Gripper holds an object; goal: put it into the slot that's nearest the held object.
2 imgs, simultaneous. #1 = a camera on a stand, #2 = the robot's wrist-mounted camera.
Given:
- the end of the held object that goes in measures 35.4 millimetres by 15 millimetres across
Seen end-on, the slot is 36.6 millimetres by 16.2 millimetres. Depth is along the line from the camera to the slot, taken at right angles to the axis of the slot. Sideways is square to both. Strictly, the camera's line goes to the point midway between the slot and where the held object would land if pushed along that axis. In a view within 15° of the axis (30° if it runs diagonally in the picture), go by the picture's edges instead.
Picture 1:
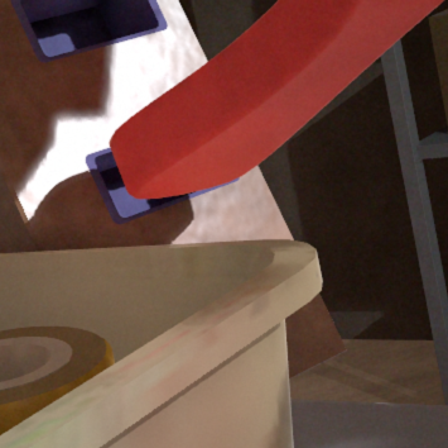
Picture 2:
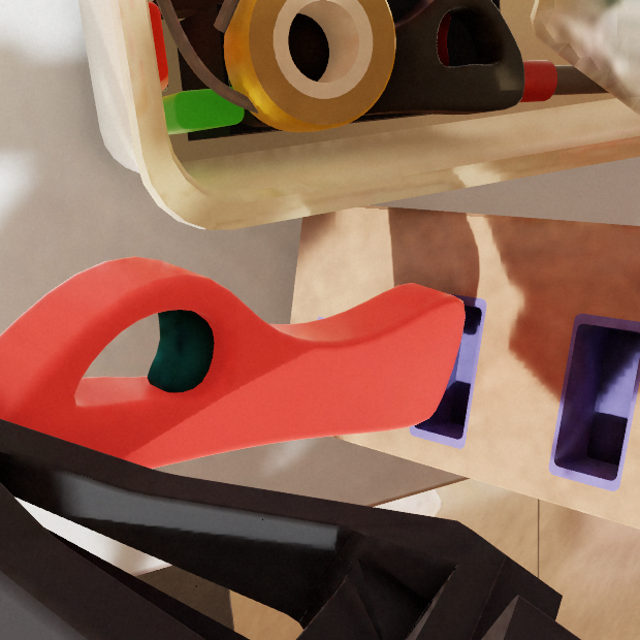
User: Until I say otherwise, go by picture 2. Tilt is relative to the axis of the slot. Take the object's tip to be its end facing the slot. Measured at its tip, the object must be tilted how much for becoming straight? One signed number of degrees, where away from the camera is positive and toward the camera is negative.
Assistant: -5°

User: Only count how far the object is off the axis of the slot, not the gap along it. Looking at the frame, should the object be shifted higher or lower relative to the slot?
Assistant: Lower

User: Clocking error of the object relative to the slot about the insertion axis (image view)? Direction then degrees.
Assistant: CW 8 deg

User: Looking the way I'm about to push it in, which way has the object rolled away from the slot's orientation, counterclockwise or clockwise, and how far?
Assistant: Clockwise, 8°.
